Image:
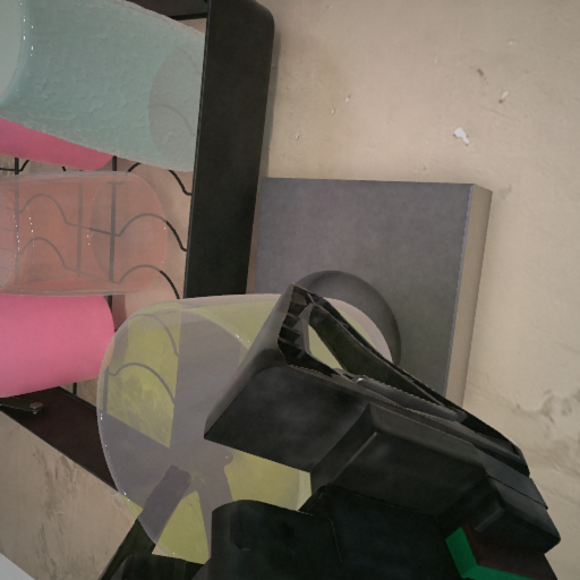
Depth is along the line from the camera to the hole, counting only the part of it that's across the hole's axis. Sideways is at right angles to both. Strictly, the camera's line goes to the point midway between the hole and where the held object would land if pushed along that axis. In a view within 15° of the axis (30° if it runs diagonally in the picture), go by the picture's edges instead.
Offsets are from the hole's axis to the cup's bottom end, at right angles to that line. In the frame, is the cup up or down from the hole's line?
It's down from the line in the frame.
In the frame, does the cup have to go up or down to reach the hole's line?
It has to go up in the frame.
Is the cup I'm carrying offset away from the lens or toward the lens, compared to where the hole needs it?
It's offset toward the lens.
